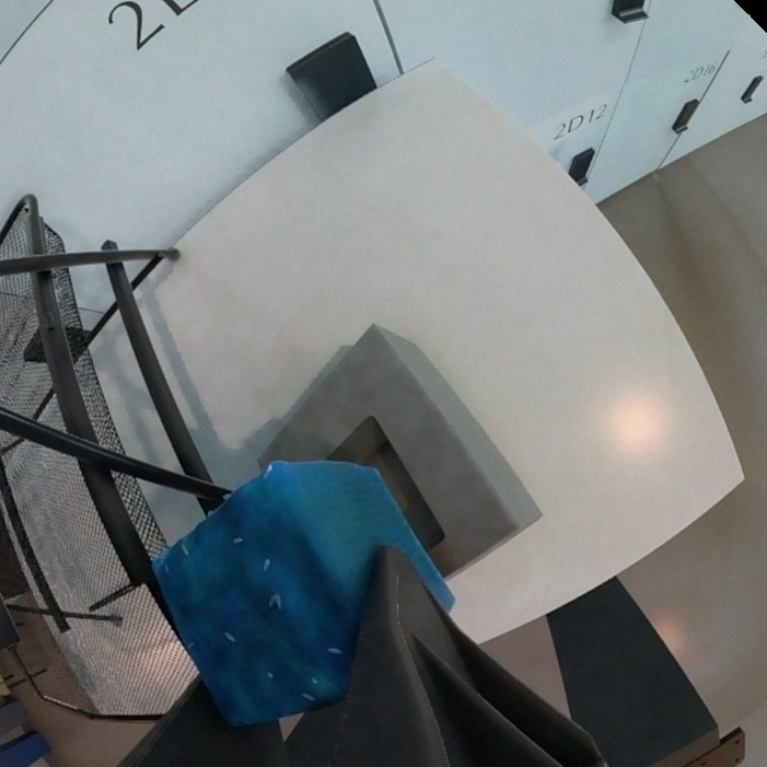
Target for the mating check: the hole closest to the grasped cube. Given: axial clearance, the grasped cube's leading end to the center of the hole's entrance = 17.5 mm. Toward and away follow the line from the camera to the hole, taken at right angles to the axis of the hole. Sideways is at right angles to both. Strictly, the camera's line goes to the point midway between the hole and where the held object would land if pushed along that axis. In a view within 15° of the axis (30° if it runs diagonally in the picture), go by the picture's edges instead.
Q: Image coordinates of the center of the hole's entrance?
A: (356, 514)
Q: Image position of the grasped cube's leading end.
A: (349, 571)
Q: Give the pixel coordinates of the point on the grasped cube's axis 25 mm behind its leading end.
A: (314, 587)
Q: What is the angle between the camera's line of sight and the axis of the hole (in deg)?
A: 40
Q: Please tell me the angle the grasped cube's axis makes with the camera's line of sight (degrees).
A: 29
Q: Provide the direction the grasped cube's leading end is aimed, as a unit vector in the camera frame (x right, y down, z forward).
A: [0.45, 0.14, 0.88]
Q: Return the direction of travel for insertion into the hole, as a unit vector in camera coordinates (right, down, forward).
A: [0.65, 0.12, 0.75]
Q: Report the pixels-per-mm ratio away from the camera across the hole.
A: 1.8
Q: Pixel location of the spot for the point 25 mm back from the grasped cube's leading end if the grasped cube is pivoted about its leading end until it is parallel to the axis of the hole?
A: (299, 584)
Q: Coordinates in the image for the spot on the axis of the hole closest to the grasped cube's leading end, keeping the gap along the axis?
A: (327, 517)
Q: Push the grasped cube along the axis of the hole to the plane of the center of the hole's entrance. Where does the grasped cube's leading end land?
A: (377, 563)
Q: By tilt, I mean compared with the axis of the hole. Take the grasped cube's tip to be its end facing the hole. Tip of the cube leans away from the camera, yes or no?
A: Yes
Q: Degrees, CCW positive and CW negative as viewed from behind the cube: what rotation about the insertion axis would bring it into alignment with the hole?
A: 3°
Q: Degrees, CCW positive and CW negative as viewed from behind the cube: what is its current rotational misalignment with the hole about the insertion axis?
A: -3°
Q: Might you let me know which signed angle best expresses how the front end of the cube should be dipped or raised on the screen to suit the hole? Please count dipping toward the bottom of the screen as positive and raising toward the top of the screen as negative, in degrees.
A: +3°
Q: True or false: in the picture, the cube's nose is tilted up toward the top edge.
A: True
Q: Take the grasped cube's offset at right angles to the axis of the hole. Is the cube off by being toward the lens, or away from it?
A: Toward the lens, 6.2 mm.
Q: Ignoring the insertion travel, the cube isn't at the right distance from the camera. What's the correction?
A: Move it farther from the camera.
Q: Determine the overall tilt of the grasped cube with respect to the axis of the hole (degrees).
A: 14
